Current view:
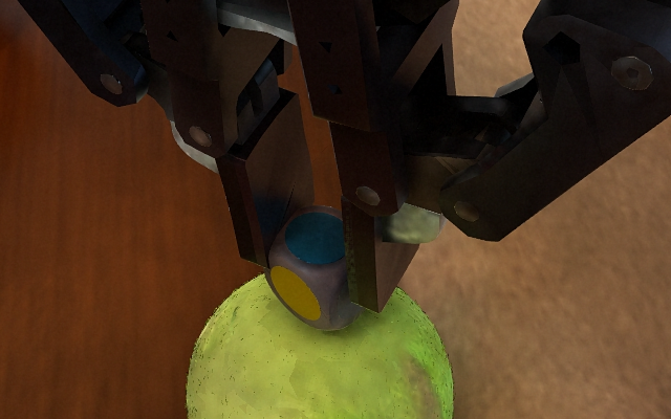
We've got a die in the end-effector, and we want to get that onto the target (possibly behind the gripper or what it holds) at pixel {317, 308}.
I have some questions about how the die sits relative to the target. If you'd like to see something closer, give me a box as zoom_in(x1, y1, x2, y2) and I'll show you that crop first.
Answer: zoom_in(220, 150, 420, 350)
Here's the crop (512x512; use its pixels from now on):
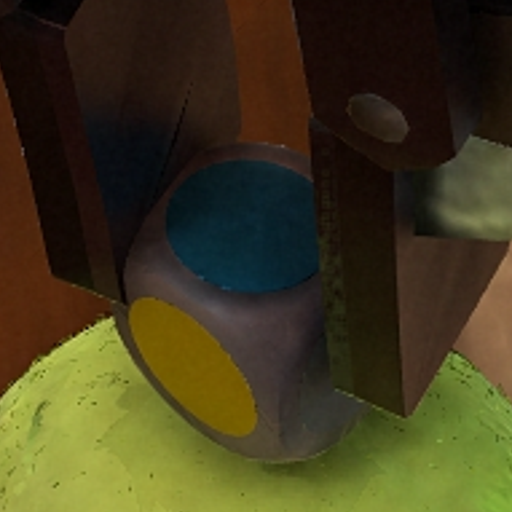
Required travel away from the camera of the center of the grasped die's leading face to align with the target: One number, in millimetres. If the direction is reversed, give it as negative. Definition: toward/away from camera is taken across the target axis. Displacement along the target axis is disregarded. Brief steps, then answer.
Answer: Bottom at (273, 371), target at (248, 406)
Gap along the axis ≈ 1.1 mm
Pushed straight on, it lands at (273, 379)
Its miss has a component of 25.8 px farther from the camera
Scale that way ≈ 8.87 px/mm
Offset = 25.8 / 8.87 = 2.9 mm
Answer: -2.9
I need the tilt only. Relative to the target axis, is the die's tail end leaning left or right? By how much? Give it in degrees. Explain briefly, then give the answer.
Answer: Bottom at (273, 371)
10 mm back along its center line: (269, 298)
If it were straight, that would be at (270, 296)
The difference has a component of 1.0 px left
At about 11.76 px/mm, that's 1.0 / 11.76 = 0.1 mm
Its tail end leans asin(0.1 / 10) = 1° that way, so its bottom points right
Answer: Left, 1°
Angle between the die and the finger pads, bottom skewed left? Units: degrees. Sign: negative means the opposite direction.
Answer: -1
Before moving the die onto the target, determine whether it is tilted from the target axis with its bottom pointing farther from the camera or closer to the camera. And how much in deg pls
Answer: Farther, 1°
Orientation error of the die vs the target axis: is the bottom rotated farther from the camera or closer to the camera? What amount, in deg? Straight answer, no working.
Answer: Farther, 1°
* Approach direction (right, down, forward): [0.02, 0.69, 0.72]
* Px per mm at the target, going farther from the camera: 8.9
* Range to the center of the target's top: 25.6 cm
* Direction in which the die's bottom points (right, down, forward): [0.03, 0.68, 0.73]
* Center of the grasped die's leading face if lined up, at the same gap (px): (248, 398)
